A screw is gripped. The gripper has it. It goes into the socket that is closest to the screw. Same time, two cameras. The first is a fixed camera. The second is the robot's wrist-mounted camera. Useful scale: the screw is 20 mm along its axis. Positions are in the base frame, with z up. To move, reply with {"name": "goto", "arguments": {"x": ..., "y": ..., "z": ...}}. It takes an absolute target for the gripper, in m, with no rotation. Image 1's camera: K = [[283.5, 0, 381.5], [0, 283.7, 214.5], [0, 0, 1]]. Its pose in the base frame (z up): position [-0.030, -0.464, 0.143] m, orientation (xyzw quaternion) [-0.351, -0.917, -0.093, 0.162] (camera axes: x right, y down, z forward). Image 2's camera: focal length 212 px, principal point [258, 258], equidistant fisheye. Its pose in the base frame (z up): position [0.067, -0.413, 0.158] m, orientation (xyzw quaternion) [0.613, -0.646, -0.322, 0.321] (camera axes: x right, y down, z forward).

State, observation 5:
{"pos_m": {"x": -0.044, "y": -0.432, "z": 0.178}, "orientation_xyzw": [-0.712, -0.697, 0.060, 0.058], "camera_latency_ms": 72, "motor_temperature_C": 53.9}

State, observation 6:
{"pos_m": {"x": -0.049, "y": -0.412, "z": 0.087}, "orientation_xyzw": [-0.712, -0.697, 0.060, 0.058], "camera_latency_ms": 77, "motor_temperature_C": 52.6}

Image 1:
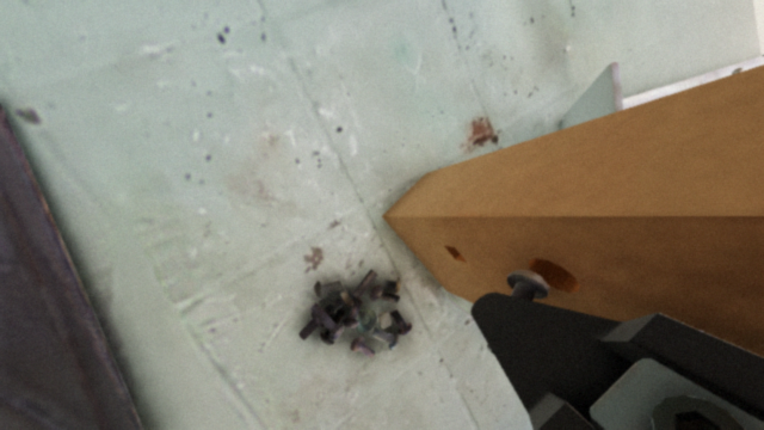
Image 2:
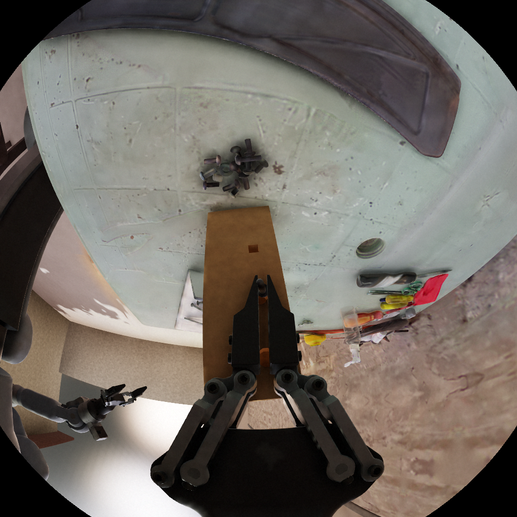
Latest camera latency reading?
77 ms
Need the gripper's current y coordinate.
-0.412
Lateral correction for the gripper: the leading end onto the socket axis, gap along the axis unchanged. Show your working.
Now at {"x": -0.049, "y": -0.412, "z": 0.087}
Move by {"x": 0.000, "y": 0.003, "z": 0.002}
x: -0.049 + 0.000 = -0.049
y: -0.412 + 0.003 = -0.409
z: 0.087 + 0.002 = 0.089
=> {"name": "goto", "arguments": {"x": -0.049, "y": -0.409, "z": 0.089}}
